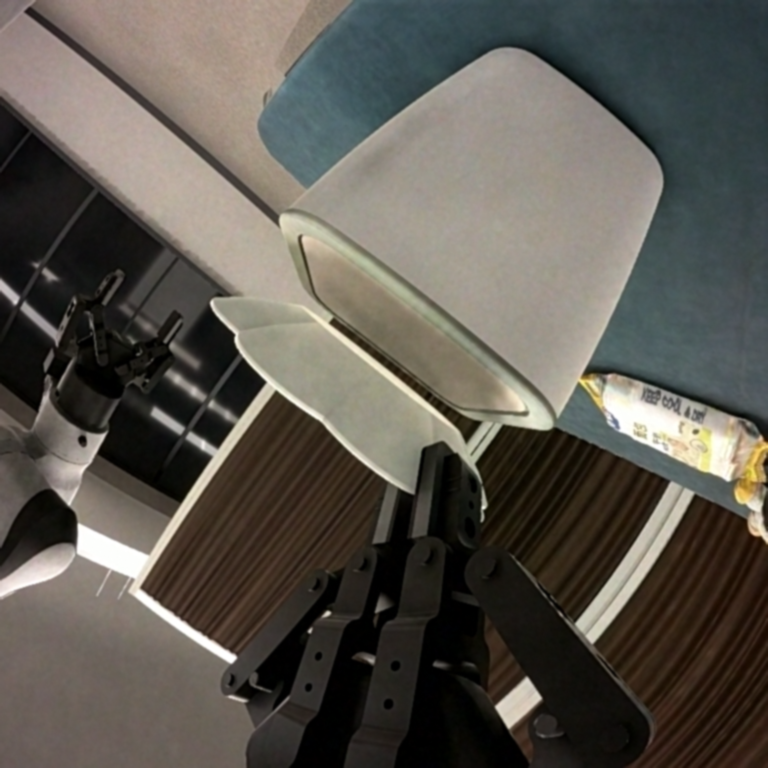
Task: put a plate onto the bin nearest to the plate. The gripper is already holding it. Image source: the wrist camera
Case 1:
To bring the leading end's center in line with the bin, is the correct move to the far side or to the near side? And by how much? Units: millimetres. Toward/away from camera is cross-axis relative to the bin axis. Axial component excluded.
Can't tell exactly from this view: somewhere between 9.0 mm to the near side and 2.0 mm to the far side. A closer look or another angle would help.

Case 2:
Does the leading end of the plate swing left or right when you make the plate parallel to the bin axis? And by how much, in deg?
Left, 1°

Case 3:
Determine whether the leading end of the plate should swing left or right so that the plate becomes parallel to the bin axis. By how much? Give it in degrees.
Left, 1°

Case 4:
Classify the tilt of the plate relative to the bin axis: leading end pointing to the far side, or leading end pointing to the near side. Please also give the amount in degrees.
Near side, 9°
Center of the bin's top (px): [399, 341]
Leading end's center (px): [380, 367]
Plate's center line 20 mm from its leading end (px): [356, 398]
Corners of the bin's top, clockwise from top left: [266, 191], [579, 437], [463, 418], [304, 295]
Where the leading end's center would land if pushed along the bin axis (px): [398, 344]
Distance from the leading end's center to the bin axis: 6.0 mm
